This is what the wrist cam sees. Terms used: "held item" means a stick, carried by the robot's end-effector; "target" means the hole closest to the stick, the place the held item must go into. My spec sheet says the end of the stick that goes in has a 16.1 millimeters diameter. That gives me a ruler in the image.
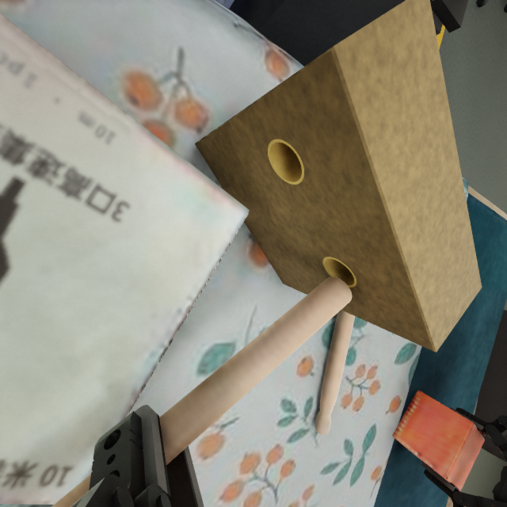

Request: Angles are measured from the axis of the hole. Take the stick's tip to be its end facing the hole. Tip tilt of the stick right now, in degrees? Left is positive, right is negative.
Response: -6°
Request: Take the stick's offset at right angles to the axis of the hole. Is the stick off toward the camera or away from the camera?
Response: away from the camera
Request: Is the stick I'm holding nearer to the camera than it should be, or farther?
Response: It's farther than it should be.
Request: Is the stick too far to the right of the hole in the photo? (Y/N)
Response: Y
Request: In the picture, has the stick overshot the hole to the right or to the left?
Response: It has overshot to the right.
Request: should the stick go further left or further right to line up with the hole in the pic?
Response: further left
